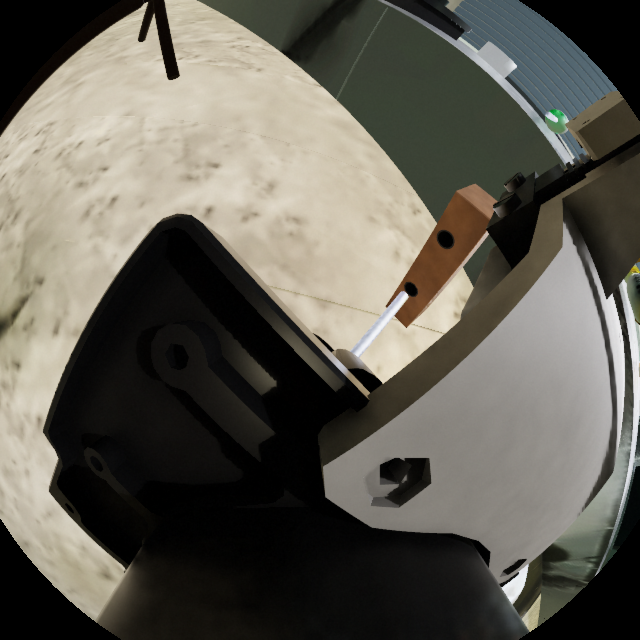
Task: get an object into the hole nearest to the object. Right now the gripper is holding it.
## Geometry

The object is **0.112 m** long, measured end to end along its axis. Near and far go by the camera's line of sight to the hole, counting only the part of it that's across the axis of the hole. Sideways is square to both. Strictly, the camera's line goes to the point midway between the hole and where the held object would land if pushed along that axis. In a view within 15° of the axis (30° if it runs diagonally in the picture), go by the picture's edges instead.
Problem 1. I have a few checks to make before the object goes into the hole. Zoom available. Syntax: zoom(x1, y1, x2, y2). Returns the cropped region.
zoom(350, 270, 450, 370)
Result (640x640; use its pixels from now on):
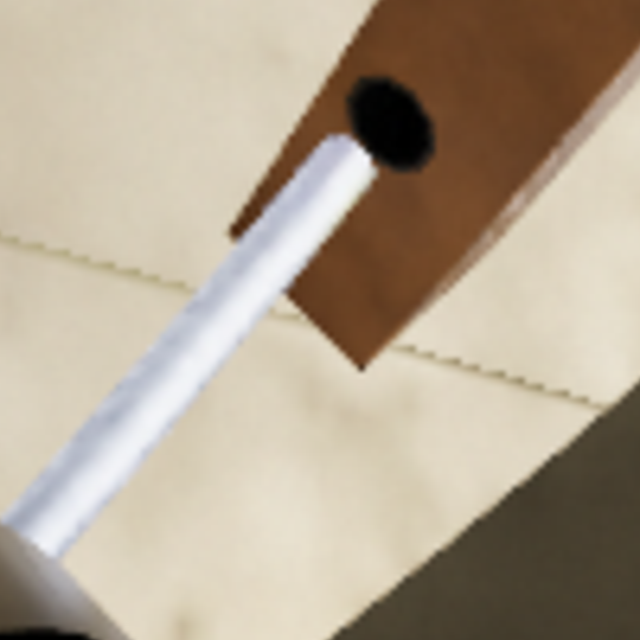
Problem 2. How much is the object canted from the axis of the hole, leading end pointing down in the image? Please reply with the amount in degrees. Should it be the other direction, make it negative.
-10
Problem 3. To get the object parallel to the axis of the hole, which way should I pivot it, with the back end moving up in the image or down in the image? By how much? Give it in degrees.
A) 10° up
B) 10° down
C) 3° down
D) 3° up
A
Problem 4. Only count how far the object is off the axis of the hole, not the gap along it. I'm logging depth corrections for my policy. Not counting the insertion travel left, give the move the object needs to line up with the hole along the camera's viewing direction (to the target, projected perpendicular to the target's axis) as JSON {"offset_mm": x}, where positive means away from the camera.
{"offset_mm": 1.5}
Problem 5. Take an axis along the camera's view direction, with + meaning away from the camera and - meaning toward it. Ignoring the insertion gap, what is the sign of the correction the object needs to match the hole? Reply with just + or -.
+
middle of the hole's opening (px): [390, 124]
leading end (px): [349, 159]
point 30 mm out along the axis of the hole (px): [203, 273]
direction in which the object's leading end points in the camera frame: [0.66, -0.65, 0.38]
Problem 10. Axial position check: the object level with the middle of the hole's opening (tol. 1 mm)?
no
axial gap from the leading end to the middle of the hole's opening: 8.8 mm
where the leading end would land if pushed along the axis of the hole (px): [399, 118]
